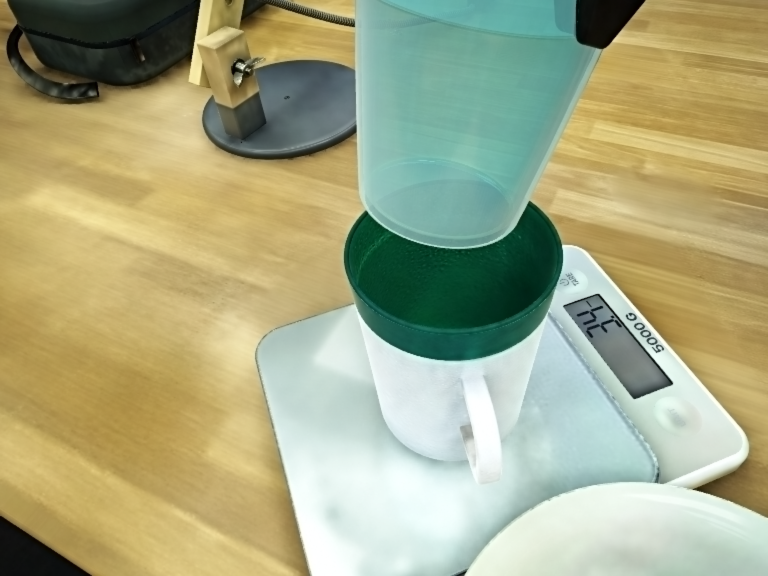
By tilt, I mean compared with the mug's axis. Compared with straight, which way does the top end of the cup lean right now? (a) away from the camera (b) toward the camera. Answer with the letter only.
a
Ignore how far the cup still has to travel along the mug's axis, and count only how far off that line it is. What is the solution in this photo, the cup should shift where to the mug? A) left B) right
B
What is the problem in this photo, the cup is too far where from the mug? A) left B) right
A
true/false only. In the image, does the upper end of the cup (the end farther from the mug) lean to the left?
false
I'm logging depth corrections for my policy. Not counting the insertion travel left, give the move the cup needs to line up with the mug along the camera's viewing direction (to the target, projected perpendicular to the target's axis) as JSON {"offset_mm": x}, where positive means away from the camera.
{"offset_mm": -11.2}
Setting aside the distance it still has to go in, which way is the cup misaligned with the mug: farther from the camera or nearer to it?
Farther
